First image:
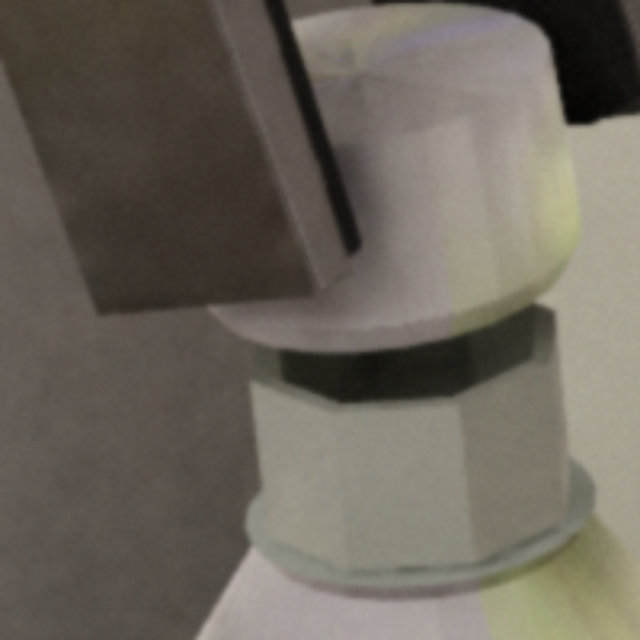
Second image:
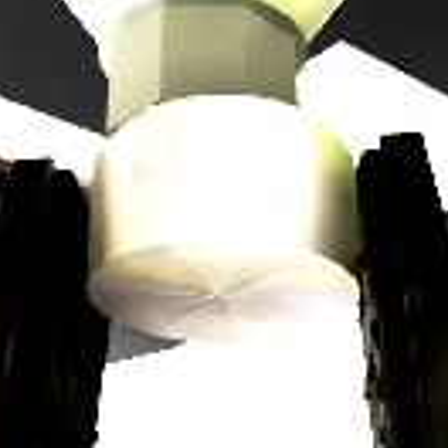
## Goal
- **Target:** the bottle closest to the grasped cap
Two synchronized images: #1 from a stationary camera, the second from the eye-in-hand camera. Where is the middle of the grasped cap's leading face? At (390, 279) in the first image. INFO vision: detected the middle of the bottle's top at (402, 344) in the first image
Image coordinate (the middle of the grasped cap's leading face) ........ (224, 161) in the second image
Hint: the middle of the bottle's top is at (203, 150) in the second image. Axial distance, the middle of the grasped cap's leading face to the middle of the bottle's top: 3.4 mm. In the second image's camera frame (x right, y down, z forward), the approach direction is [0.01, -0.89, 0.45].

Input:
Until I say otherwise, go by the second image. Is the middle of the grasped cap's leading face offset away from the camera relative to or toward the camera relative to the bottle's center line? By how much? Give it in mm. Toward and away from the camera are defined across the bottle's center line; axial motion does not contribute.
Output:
toward, 3.4 mm
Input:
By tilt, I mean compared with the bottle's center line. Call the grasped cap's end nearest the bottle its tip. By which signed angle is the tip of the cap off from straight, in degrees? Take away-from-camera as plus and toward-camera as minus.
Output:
+3°
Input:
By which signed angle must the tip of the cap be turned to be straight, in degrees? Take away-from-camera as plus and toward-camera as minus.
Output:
-3°
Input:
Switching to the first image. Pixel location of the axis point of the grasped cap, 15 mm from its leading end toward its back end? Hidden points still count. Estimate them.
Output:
(360, 90)
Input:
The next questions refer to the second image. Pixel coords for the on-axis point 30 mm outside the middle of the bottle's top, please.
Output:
(203, 407)
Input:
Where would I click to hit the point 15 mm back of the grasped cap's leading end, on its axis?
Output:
(222, 285)
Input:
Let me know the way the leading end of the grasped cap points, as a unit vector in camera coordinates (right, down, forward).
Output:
[0.03, -0.87, 0.49]
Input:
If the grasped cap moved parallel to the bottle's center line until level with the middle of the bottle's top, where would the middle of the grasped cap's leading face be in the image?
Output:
(223, 135)
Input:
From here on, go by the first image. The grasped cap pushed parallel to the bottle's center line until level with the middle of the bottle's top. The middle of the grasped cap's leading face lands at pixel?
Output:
(394, 322)
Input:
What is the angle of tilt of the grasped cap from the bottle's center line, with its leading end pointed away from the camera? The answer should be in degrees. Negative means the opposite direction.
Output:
-1
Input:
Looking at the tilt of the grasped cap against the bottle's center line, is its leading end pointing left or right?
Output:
right
